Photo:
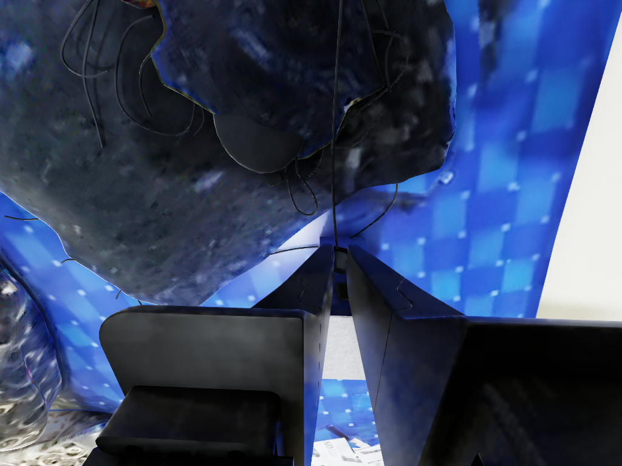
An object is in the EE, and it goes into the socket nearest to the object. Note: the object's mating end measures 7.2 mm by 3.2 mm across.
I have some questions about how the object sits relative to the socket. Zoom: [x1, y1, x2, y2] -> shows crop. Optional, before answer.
[290, 220, 410, 340]
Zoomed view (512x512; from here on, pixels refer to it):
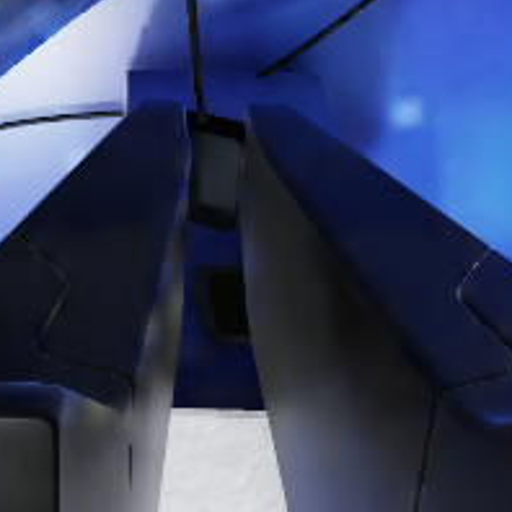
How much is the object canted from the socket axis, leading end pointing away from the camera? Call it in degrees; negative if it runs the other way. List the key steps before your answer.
Leading end at (205, 218)
10 mm back along its center line: (211, 133)
If it were straight, that would be at (211, 133)
The difference has a component of 0.5 px away from the camera
At about 5.72 px/mm, that's 0.5 / 5.72 = 0.1 mm
Its back end leans asin(0.1 / 10) = 1° that way, so its leading end points toward the camera
Answer: -1
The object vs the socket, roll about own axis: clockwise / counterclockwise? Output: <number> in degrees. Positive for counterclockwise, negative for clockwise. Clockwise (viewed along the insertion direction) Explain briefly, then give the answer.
Across its leading end, its midline runs from (172, 209) to (239, 227)
Matched to the socket, that would run from (170, 218) to (240, 219)
So it's rolled about 23° clockwise
Answer: -23
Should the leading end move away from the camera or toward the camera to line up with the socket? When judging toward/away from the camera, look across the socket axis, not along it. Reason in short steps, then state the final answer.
Leading end at (205, 218), socket at (277, 304)
Gap along the axis ≈ 5.3 mm
Pushed straight in, it lands at (202, 261)
Its miss has a component of 33.3 px away from the camera
Scale that way ≈ 6.61 px/mm
Offset = 33.3 / 6.61 = 5.0 mm
Answer: Toward
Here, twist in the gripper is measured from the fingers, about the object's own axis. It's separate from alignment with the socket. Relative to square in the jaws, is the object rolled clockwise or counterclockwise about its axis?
Clockwise
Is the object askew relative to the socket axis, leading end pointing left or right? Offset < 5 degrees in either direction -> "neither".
neither
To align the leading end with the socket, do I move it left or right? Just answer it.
Right
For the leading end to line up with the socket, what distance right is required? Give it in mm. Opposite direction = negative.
7.7
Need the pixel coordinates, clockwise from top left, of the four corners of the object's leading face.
(178, 201), (244, 218), (234, 237), (166, 218)
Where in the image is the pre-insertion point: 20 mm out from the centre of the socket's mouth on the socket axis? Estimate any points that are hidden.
(298, 128)
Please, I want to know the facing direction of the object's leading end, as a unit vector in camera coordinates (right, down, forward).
[-0.01, 0.88, 0.47]
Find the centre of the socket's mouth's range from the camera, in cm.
11.2 cm
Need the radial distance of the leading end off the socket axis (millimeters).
9.2
